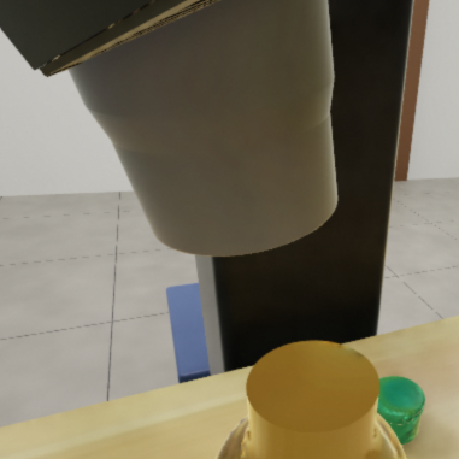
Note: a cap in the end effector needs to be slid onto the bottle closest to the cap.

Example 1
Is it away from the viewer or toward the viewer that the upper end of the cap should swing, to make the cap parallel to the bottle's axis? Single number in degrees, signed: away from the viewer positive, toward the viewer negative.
7
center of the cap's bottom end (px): (249, 207)
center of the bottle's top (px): (314, 380)
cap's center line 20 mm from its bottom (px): (212, 56)
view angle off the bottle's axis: 48°
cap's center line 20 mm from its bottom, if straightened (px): (240, 54)
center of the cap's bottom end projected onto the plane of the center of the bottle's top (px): (258, 379)
